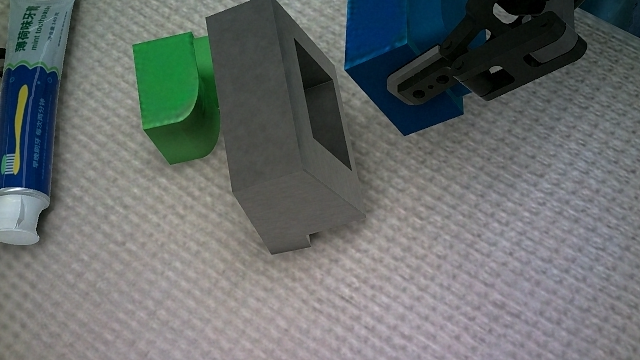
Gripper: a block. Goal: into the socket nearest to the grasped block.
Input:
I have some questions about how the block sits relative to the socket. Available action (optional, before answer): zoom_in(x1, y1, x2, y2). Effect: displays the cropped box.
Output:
zoom_in(140, 0, 490, 350)
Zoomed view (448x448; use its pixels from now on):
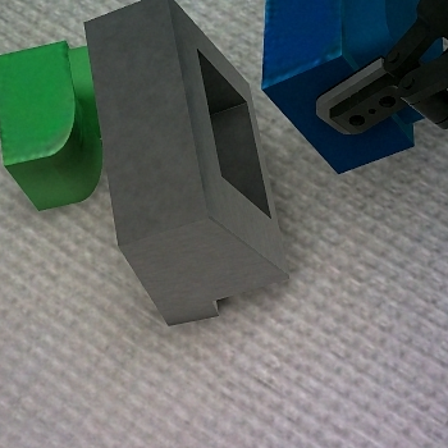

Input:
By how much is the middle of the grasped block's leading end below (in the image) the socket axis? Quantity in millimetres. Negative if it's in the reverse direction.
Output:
-14

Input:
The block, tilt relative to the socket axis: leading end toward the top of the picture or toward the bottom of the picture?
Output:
down

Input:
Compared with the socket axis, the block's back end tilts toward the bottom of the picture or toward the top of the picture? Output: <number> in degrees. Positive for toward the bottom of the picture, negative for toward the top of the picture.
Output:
-3

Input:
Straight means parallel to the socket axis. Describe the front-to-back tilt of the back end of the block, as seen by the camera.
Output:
Leaning toward the camera

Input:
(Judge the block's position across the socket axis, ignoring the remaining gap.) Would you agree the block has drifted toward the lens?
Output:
Yes

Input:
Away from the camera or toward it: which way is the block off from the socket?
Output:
toward

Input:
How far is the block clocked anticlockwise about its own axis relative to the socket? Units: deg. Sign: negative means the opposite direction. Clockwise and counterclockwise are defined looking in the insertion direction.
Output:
-20

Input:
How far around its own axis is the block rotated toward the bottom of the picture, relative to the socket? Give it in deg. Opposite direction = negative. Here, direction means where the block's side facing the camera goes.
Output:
-20

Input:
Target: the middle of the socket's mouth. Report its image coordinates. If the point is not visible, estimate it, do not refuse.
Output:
[235, 136]

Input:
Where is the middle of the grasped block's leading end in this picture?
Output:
[302, 81]

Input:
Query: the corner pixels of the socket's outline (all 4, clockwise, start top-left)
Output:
[196, 47], [247, 102], [271, 219], [221, 176]

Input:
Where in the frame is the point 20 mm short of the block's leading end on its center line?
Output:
[341, 64]

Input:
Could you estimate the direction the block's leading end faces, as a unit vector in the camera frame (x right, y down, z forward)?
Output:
[-0.83, 0.30, 0.47]

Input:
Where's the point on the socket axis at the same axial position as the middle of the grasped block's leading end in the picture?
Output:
[318, 108]
